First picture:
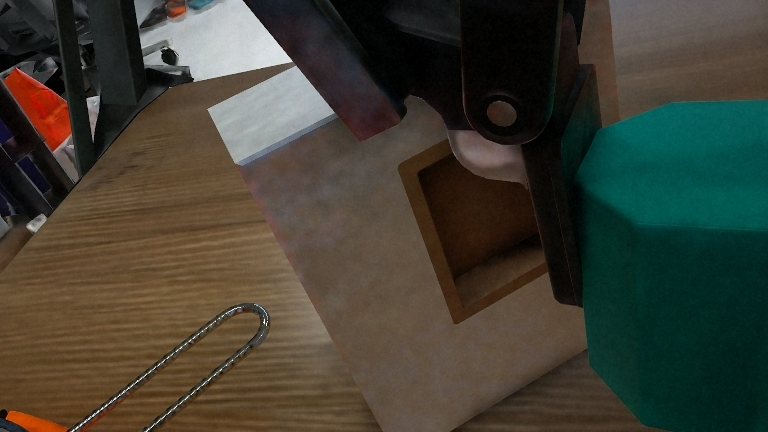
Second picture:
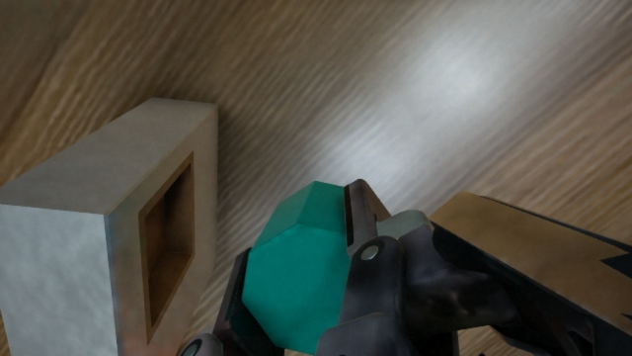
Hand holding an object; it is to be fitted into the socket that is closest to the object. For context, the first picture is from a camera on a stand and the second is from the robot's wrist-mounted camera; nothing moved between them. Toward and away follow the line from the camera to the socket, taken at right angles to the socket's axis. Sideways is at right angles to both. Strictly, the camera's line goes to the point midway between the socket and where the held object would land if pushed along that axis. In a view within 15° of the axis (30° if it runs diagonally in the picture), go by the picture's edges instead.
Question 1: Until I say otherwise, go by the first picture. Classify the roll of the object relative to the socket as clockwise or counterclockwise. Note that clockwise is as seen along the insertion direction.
Clockwise

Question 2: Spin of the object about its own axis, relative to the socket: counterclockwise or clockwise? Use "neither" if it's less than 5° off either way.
Clockwise

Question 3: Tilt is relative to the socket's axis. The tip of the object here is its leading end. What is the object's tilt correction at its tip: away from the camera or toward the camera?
The tip needs 7° toward the camera.
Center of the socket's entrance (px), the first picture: (514, 206)
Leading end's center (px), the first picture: (636, 213)
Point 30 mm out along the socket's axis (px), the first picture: (598, 276)
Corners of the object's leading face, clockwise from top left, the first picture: (583, 133), (678, 97), (679, 280), (599, 314)
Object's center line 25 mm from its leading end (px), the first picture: (738, 284)
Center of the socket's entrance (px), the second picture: (172, 239)
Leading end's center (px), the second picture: (261, 247)
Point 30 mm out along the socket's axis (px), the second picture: (259, 247)
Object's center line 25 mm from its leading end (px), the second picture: (340, 265)
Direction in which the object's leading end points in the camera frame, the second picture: [-0.98, -0.21, 0.06]
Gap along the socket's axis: 32.2 mm
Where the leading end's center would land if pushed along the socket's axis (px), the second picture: (158, 236)
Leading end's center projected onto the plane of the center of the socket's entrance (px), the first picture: (536, 146)
